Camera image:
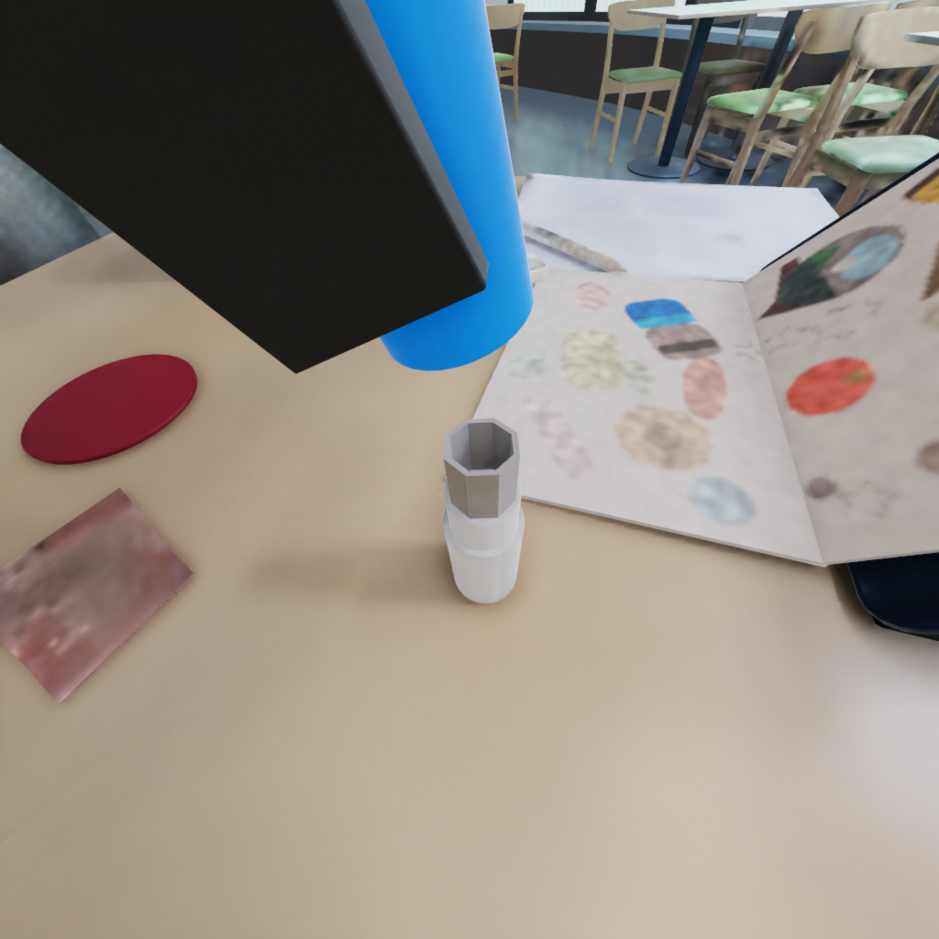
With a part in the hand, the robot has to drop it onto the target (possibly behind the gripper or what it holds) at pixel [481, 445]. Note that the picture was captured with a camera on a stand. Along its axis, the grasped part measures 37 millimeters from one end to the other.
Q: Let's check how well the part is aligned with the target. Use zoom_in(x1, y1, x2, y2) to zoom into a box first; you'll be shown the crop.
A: zoom_in(320, 210, 670, 560)
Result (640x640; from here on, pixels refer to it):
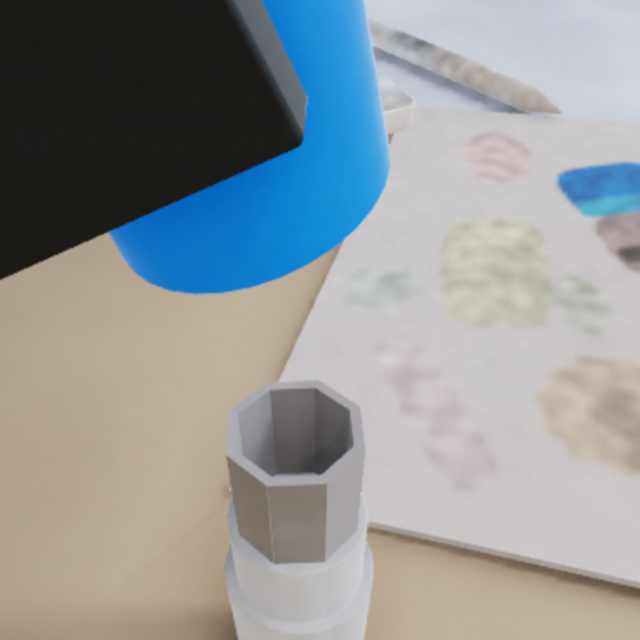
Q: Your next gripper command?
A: Tilt the part's upper end 14.4° right and 2.9° to the far side, pivoting on its lower end. Shift the part 3.3 mm right and 3.3 mm to the far side. Then slide it straight on.
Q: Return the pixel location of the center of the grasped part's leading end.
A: [249, 194]
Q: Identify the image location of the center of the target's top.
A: [294, 430]
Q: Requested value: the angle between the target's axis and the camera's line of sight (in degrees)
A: 40.7°
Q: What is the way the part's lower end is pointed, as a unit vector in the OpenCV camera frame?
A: [0.29, 0.53, 0.80]
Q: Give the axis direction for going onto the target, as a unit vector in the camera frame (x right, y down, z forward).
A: [0.05, 0.60, 0.80]
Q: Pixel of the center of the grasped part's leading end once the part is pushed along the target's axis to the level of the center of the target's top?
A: [270, 451]
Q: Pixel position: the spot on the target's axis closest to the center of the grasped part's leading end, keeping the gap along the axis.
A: [286, 171]
